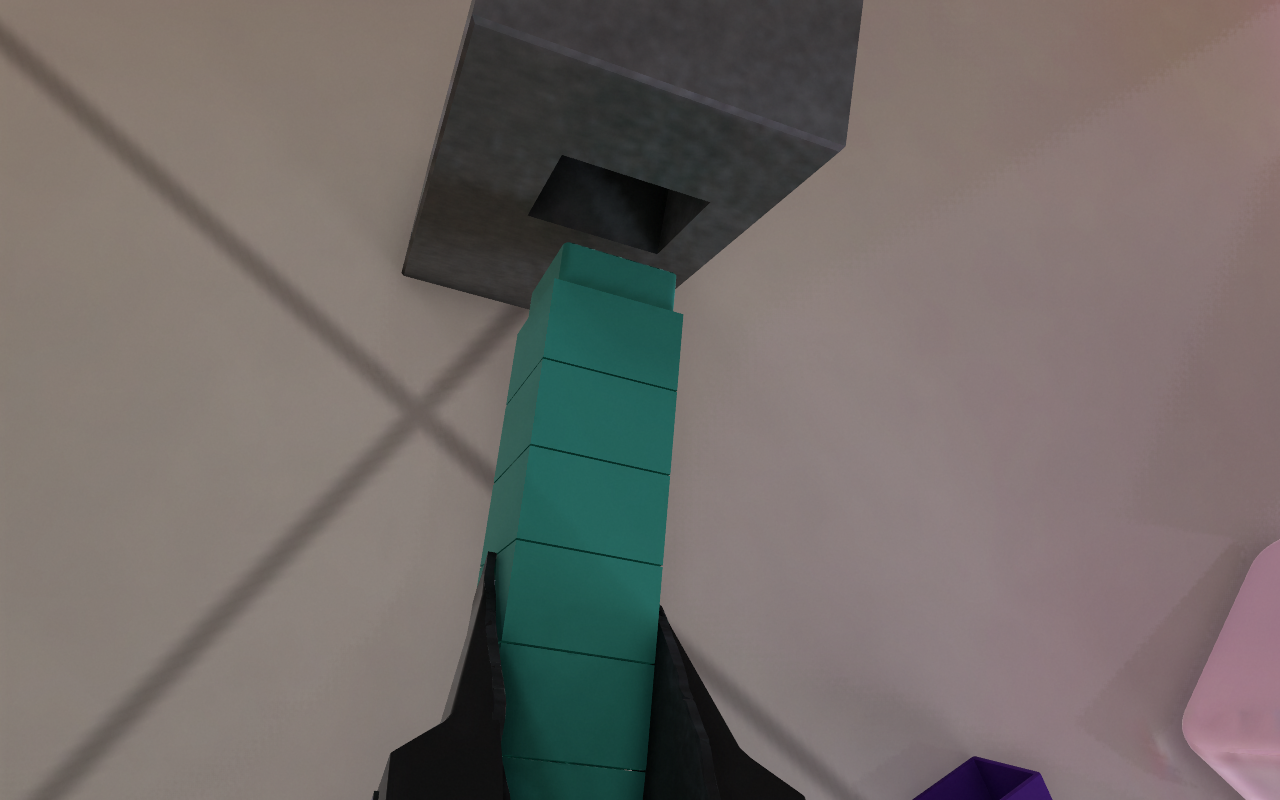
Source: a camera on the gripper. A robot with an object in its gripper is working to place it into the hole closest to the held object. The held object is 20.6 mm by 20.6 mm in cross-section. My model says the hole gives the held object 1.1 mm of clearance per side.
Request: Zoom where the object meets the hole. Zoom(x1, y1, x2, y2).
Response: zoom(280, 40, 1040, 800)
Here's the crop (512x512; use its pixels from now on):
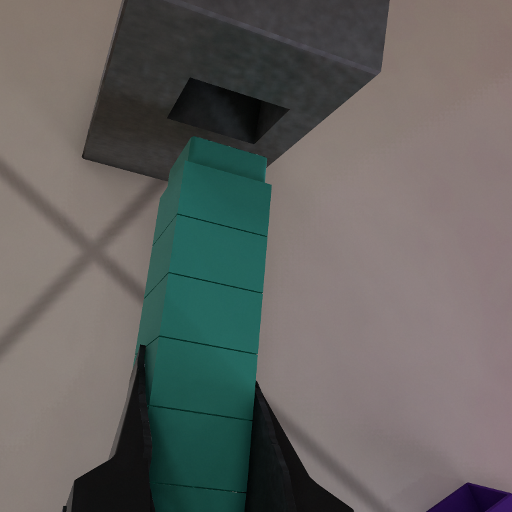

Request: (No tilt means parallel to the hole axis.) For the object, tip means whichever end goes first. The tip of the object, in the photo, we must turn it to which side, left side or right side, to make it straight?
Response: right

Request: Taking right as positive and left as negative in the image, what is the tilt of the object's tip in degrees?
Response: -3.2°

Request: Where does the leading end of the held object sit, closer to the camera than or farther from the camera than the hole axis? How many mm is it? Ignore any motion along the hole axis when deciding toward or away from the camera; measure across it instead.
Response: Farther, 9.2 mm

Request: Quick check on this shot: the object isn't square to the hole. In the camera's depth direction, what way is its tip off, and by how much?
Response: Away from the camera, 8.8°

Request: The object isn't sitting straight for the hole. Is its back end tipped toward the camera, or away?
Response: Toward

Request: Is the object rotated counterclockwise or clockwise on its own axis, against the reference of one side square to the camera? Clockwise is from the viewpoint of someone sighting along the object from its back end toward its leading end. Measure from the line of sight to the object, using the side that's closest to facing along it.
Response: Clockwise

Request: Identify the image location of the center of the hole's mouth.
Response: (225, 114)

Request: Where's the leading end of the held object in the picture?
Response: (217, 163)

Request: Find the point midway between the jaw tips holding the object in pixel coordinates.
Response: (191, 366)

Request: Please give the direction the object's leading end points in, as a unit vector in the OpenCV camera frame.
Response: [0.09, -0.91, 0.39]

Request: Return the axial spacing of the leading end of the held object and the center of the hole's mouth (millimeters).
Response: 8.8 mm

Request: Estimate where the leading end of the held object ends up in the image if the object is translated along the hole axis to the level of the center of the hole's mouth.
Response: (223, 130)
